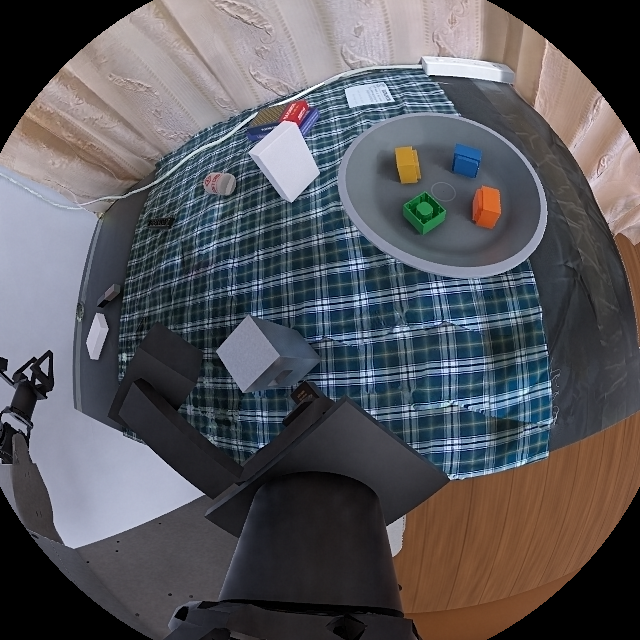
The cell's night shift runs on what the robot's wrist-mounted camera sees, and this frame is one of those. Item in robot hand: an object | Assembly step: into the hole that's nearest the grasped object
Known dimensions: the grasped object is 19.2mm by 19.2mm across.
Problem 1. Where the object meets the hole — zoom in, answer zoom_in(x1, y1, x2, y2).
zoom_in(220, 330, 320, 430)
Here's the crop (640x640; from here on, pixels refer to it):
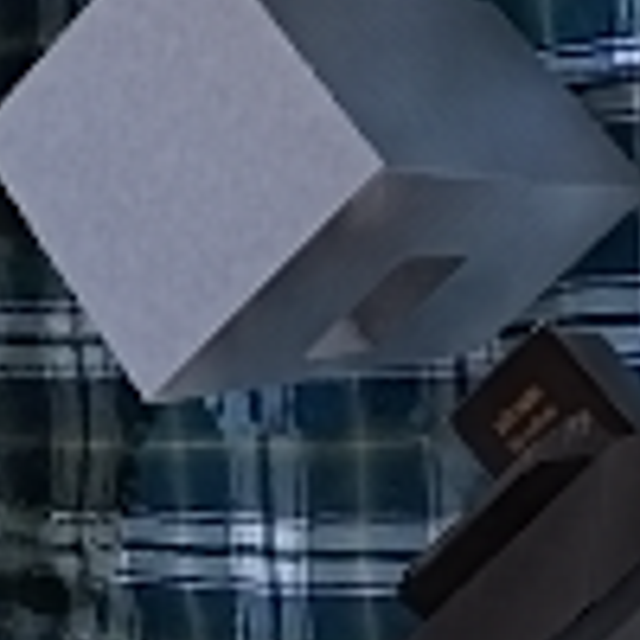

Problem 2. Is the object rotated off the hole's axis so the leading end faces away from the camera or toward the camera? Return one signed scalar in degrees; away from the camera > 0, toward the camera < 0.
8.6

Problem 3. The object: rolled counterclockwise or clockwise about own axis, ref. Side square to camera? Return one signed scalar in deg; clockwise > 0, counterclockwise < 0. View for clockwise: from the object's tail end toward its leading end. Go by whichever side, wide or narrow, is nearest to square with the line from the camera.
-19.8

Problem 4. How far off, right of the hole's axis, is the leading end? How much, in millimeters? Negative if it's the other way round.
8.4

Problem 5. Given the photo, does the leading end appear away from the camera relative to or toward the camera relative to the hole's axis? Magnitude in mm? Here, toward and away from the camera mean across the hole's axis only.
Can't tell exactly from this view: somewhere between 3.0 mm away and 16.0 mm away. A closer look or another angle would help.
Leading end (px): (519, 370)
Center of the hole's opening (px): (387, 307)
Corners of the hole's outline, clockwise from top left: (298, 360), (404, 258), (471, 255), (371, 350)
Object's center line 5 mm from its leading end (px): (542, 399)
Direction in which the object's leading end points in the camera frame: [-0.62, -0.63, 0.47]
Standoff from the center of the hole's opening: 16.4 mm
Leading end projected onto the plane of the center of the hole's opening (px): (443, 275)
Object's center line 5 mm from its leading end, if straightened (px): (543, 400)
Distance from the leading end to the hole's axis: 9.6 mm
